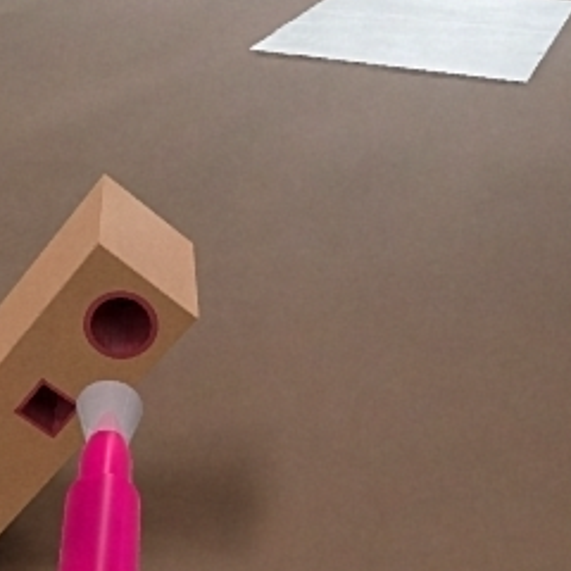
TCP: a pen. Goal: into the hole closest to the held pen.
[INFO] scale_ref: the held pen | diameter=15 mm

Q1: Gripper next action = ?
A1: Swing the pen's rear end 4 degrees towards the camera, pivoting on its leading end. Shift the pen 2 mm right and 2 mm away from the camera. Then push it straight in.
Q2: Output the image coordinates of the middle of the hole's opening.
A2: (120, 325)
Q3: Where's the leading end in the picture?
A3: (109, 403)
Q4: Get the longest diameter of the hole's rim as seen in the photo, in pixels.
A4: 61 px
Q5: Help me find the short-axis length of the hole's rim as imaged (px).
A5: 55 px
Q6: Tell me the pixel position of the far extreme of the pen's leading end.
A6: (108, 428)
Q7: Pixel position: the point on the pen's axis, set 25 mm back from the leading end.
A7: (105, 471)
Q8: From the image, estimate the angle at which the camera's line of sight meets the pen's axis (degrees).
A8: 35 degrees
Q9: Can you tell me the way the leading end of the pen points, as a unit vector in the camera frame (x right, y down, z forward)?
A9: [0.00, -0.66, 0.75]
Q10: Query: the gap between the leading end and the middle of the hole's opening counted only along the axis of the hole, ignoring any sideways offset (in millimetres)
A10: 44 mm
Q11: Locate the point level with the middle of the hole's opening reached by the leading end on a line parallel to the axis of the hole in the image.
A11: (114, 316)
